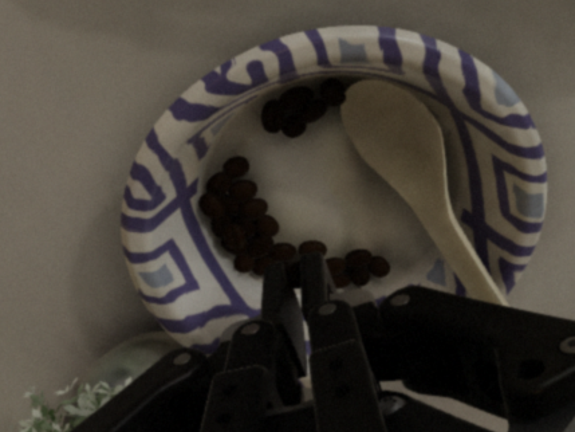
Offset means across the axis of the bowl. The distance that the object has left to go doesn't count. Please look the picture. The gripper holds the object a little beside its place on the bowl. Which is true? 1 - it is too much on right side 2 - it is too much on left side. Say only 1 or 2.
2
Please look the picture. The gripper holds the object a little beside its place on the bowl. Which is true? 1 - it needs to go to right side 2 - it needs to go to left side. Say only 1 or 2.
1
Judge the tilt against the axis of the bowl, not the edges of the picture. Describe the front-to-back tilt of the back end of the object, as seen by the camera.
Leaning toward the camera
